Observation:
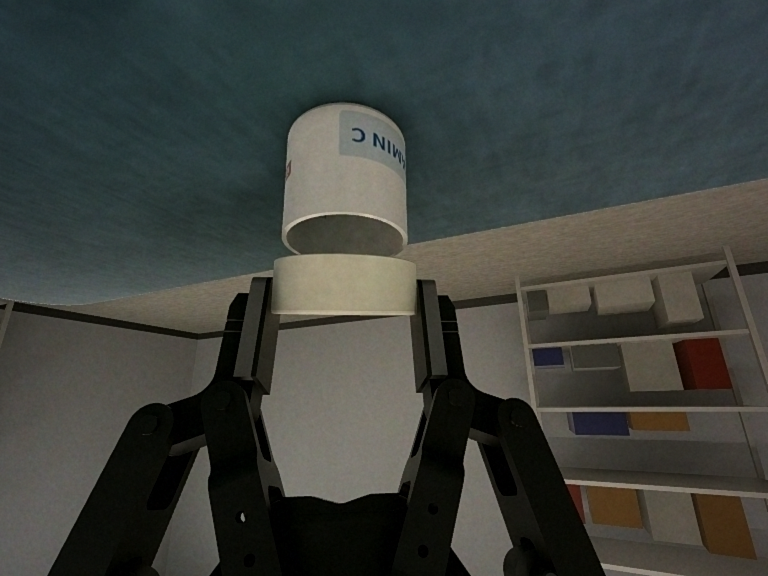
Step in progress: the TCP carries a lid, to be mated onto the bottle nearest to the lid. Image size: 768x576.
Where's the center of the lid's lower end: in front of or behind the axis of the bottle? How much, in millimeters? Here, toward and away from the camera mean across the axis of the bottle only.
0.2 mm in front

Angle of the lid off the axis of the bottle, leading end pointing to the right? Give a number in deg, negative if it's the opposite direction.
0

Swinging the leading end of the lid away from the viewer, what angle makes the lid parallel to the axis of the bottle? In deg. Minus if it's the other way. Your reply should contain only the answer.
+14

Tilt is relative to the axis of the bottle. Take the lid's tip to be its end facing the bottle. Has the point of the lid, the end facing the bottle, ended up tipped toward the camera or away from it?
Toward the camera

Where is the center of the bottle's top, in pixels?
(345, 242)

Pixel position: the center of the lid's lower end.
(346, 264)

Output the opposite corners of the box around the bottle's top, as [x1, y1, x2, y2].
[281, 211, 407, 264]

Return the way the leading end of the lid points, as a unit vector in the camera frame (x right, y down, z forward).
[0.01, -1.00, 0.06]

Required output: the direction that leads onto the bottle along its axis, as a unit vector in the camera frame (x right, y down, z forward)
[-0.02, -0.95, 0.30]

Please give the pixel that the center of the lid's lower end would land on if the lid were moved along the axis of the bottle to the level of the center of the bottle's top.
(346, 242)

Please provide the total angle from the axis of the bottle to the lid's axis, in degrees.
14
